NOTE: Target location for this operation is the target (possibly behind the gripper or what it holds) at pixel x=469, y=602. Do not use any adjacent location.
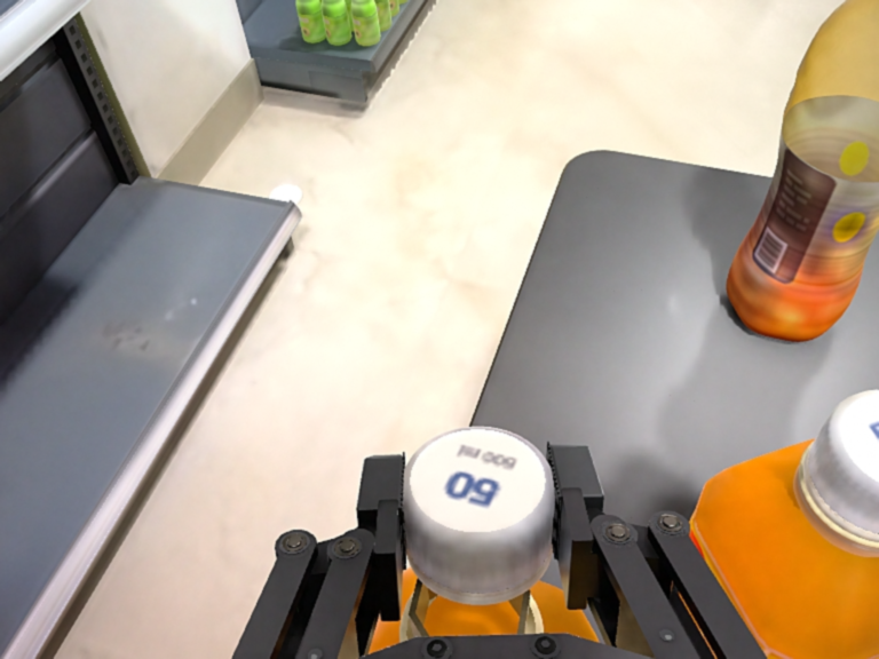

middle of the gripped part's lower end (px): (478, 540)
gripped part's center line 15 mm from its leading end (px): (477, 495)
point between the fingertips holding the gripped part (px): (475, 472)
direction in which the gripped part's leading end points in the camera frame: [0.04, 0.79, 0.61]
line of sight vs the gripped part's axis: 37°
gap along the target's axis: 4.1 mm
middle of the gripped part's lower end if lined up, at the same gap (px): (469, 595)
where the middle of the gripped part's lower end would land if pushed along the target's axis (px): (479, 548)

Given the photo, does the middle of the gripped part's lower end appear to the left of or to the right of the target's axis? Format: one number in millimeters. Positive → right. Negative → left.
+2.5

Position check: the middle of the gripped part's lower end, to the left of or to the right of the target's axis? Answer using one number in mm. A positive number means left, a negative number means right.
-2.5

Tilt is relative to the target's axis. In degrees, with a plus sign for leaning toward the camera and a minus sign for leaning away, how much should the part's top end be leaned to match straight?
+13°

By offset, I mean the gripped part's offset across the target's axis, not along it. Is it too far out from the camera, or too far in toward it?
Too far out from the camera, 12.2 mm.

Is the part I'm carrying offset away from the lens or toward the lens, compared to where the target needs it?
It's offset away from the lens.
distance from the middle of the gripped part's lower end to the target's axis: 12.4 mm
